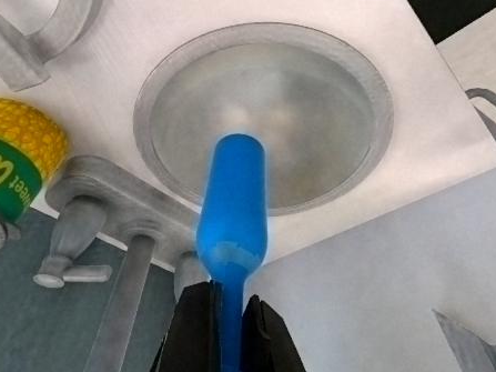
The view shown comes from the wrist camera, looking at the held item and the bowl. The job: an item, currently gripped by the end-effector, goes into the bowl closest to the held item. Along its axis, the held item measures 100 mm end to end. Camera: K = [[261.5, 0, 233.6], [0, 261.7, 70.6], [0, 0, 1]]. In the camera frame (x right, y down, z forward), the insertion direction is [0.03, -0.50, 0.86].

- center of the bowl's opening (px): (260, 144)
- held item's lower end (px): (239, 151)
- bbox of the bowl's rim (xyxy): [150, 43, 375, 210]
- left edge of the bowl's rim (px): (152, 146)
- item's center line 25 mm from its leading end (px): (236, 184)
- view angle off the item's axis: 43°
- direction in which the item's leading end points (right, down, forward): [0.08, -0.44, 0.89]
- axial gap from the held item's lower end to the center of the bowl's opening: 7 mm
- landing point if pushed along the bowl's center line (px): (239, 143)
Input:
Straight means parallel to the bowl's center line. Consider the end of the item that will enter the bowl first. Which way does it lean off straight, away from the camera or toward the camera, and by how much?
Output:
Away from the camera, 4°
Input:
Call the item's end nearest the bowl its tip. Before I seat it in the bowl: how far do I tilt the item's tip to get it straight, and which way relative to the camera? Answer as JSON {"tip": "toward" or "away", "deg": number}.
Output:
{"tip": "toward", "deg": 4}
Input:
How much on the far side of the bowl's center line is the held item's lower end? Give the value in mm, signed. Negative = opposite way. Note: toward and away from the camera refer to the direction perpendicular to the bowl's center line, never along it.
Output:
-1
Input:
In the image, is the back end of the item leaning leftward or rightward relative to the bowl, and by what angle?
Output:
Leftward, 3°
